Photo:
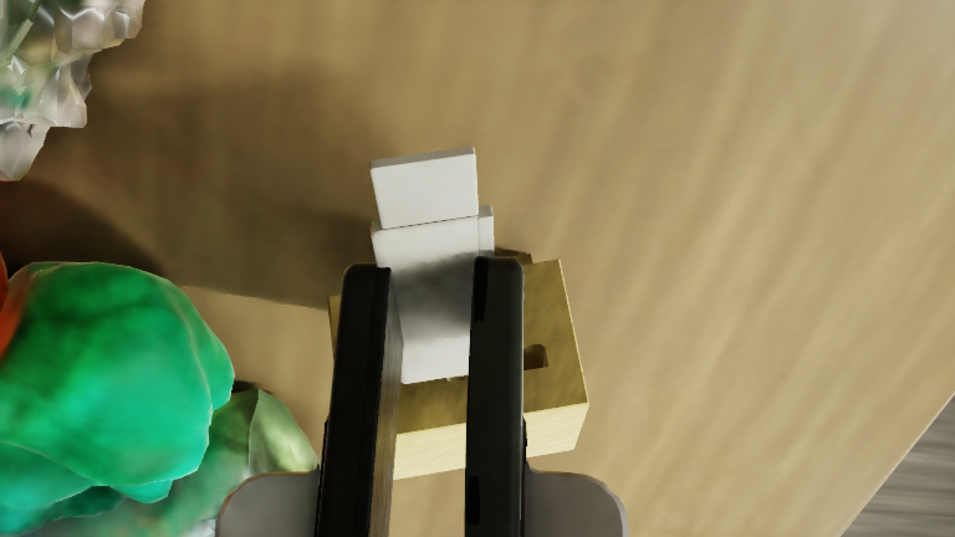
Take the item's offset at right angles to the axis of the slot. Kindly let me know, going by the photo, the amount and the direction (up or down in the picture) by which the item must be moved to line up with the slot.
Up, 3.2 mm

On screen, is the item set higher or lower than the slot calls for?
lower

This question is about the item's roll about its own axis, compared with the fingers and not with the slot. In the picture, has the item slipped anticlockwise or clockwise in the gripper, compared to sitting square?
anticlockwise

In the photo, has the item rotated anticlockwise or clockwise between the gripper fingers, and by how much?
It has rotated 11° anticlockwise between the fingers.

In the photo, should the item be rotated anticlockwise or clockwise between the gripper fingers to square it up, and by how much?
It should be rotated 11° clockwise between the fingers.

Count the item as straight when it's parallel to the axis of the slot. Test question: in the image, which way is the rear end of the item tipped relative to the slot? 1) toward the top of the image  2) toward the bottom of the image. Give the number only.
1

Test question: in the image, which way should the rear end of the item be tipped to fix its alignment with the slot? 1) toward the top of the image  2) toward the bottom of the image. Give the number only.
2

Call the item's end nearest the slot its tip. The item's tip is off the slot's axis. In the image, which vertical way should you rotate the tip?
Up

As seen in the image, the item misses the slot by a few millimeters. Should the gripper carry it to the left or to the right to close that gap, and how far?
To the right, 7.8 mm
